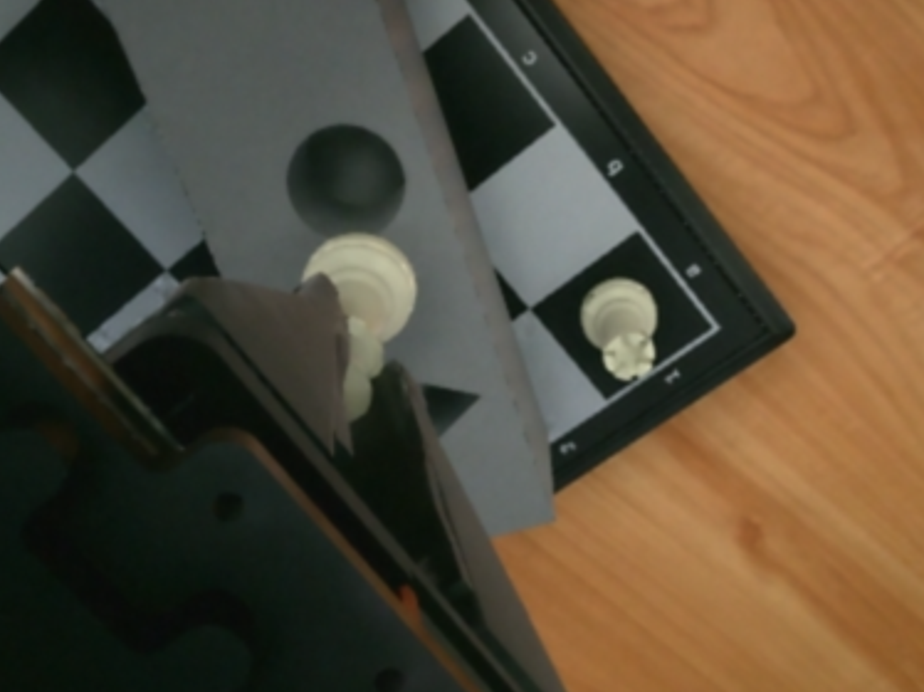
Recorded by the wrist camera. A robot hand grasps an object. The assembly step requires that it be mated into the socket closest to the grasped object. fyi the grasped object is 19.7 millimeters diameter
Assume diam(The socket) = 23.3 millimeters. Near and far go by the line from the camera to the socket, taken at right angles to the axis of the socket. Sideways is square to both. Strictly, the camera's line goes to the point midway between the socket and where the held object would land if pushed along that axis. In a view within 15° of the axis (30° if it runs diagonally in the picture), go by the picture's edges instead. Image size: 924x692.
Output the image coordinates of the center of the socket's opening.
[345, 184]
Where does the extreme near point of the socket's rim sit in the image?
[366, 128]
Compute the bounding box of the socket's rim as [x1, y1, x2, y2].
[286, 124, 405, 241]
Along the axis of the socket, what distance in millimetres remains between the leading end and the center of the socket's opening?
30.4 mm
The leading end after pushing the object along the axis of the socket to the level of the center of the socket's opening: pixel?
[376, 232]
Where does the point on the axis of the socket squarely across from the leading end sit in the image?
[324, 230]
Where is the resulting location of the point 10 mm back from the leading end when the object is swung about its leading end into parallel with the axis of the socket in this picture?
[353, 304]
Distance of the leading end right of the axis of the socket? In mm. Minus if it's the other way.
9.1
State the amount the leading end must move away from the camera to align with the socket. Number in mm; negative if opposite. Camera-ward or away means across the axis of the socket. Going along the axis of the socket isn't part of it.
-6.9
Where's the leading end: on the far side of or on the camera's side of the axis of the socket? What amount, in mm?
6.9 mm to the far side
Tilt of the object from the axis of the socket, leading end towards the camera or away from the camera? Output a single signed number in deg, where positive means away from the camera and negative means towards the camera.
-5
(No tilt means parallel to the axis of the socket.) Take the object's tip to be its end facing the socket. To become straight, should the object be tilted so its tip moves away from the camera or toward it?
It should be tilted so its tip moves away from the camera.
